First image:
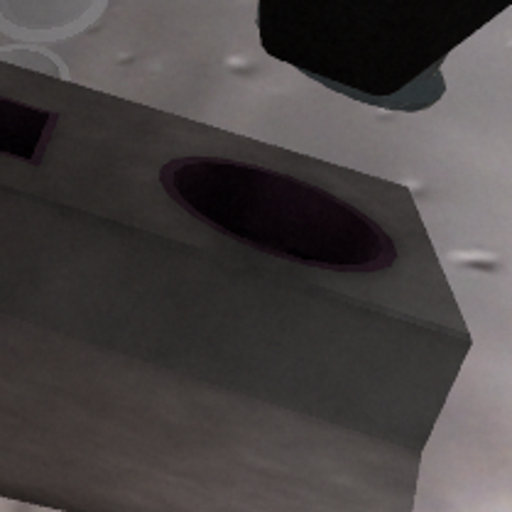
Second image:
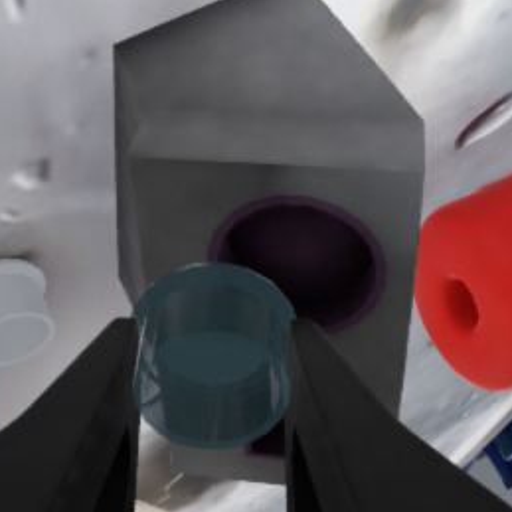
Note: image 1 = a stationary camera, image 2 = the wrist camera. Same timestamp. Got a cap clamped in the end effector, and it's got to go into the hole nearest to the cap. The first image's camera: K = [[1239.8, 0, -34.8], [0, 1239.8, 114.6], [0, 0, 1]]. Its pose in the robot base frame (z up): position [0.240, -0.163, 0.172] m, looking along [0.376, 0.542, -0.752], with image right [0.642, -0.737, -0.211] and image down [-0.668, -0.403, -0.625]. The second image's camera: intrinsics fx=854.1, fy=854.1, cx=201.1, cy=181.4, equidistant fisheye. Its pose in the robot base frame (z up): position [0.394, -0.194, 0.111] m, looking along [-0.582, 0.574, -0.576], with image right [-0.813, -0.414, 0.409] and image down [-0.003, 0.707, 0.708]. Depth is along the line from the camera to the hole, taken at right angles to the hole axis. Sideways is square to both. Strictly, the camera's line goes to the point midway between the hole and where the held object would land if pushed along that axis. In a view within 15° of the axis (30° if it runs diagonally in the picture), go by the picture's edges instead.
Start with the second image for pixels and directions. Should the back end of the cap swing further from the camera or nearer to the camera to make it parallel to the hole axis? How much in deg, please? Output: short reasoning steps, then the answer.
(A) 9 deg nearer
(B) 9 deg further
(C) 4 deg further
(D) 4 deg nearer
Leading end at [213, 331]
10 mm back along its center line: [212, 378]
If it were straight, that would be at [197, 384]
The difference has a component of 7.7 px nearer to the camera
At about 5.3 px/mm, that's 7.7 / 5.3 = 1.5 mm
Its back end leans asin(1.5 / 10) = 9° that way, so its leading end points further from the camera
Final answer: B

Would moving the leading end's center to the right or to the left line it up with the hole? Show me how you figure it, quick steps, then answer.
Leading end at [213, 331], hole at [295, 270]
Gap along the axis ≈ 17.3 mm
Pushed straight in, it lands at [236, 253]
Its miss has a component of 61.7 px to the left
Scale that way ≈ 6.66 px/mm
Offset = 61.7 / 6.66 = 9.3 mm
Final answer: right

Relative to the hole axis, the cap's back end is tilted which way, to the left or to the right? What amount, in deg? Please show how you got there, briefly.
Leading end at [213, 331]
10 mm back along its center line: [212, 378]
If it were straight, that would be at [197, 384]
The difference has a component of 12.6 px to the right
At about 7.97 px/mm, that's 12.6 / 7.97 = 1.6 mm
Its back end leans asin(1.6 / 10) = 9° that way, so its leading end points to the left
Final answer: right, 9 deg
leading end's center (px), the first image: [344, 54]
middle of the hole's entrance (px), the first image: [276, 210]
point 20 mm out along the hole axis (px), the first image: [339, 44]
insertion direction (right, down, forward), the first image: [-0.25, 0.91, 0.33]
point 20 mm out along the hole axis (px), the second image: [276, 364]
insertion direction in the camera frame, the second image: [0.21, -0.54, 0.82]
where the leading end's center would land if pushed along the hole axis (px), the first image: [293, 189]
